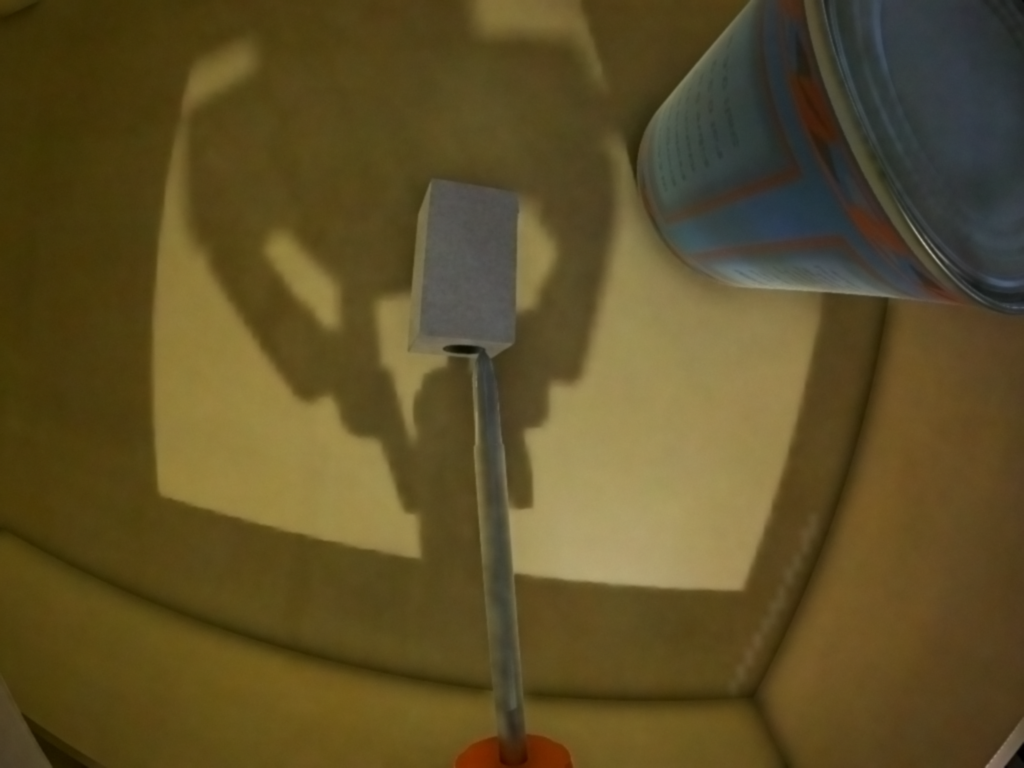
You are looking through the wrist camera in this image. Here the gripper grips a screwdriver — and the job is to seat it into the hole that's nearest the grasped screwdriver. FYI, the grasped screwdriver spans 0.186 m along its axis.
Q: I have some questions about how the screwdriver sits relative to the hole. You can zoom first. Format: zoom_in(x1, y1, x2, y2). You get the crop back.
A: zoom_in(390, 320, 550, 480)
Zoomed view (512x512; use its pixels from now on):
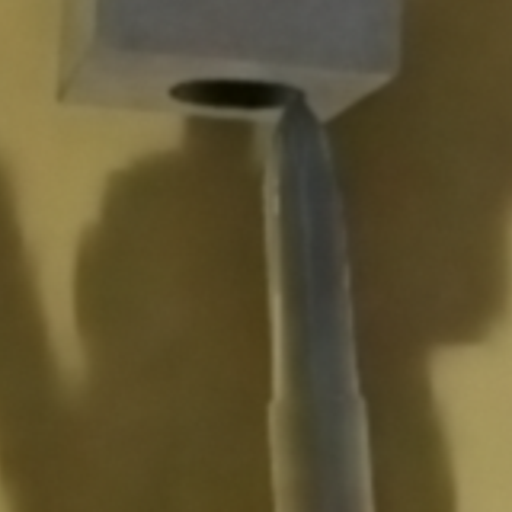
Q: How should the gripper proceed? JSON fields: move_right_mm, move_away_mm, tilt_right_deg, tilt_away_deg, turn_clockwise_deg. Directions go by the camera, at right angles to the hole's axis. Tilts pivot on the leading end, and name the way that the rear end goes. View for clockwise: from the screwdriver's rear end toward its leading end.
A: {"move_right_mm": -4.3, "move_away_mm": -0.3, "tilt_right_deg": -5, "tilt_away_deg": 2, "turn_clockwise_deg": 0}
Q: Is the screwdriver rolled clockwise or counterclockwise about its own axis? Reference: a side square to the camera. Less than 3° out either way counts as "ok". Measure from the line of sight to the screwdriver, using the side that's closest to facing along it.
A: clockwise
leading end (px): (296,100)
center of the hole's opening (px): (237,94)
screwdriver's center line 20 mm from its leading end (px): (314,378)
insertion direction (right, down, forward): [0.02, -0.99, 0.15]
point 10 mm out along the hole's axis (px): (232,233)
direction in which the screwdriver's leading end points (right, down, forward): [-0.07, -0.98, 0.17]
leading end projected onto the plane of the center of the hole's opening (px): (296,97)
